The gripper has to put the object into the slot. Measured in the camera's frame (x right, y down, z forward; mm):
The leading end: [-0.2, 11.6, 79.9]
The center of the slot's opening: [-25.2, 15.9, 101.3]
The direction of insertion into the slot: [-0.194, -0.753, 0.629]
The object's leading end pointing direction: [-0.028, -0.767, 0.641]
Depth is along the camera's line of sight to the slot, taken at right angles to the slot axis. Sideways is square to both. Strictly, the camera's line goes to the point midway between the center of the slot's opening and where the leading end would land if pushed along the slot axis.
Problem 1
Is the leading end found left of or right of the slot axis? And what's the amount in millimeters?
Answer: 21.6 mm right
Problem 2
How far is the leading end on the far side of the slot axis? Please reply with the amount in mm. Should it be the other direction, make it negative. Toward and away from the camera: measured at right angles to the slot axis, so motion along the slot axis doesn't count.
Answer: -20.0
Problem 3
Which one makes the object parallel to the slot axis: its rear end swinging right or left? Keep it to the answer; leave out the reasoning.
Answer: Right
